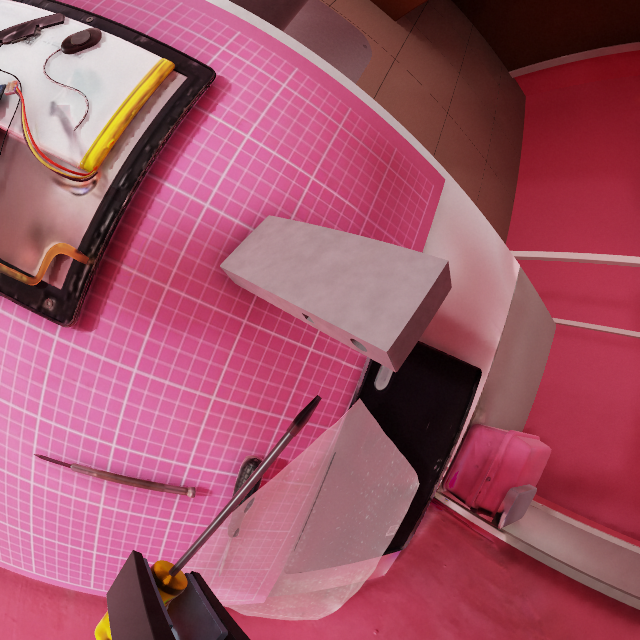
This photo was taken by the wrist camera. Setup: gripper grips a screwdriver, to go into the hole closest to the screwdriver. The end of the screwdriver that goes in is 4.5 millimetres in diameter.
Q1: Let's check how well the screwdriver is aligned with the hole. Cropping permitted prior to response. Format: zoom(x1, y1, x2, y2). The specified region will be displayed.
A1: zoom(240, 290, 430, 480)
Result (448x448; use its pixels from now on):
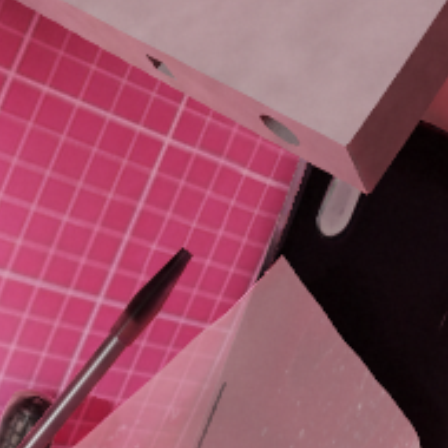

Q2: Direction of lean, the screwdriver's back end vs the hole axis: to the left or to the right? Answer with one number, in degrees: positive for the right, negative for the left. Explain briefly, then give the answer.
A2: Leading end at (187, 251)
30 mm back along its center line: (65, 406)
If it were straight, that would be at (63, 405)
The difference has a component of 2.3 px to the right
At about 6.72 px/mm, that's 2.3 / 6.72 = 0.3 mm
Its back end leans asin(0.3 / 30) = 1° that way, so its leading end points to the left
So: +1

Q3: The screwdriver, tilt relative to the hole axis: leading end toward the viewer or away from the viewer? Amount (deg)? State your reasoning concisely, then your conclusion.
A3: If it were straight, the screwdriver would be seen about 87° from end-on
It's seen about 88° from end-on
Its back end leans 88 - 87 = 1° away from the viewer, so its leading end points toward the viewer
So: toward, 1°

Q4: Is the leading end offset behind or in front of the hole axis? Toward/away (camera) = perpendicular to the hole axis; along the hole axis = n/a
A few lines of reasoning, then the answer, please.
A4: Leading end at (187, 251), hole at (279, 130)
Gap along the axis ≈ 22.7 mm
Pushed straight in, it lands at (277, 134)
Its miss has a component of 4.5 px away from the viewer
Scale that way ≈ 1.63 px/mm
Offset = 4.5 / 1.63 = 2.8 mm
So: behind

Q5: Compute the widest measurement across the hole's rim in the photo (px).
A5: 49 px

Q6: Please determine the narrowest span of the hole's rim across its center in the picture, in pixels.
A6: 12 px

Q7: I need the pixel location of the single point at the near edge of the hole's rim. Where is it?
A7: (283, 125)

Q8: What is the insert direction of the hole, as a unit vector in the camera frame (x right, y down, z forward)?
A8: [0.61, -0.75, 0.24]

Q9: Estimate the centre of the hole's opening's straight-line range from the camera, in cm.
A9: 11.3 cm

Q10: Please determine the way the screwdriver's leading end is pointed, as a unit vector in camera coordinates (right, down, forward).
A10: [0.60, -0.76, 0.23]

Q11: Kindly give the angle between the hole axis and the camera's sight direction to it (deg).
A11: 75°

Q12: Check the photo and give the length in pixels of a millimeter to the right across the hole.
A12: 6.6

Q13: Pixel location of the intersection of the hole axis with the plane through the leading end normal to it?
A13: (187, 250)
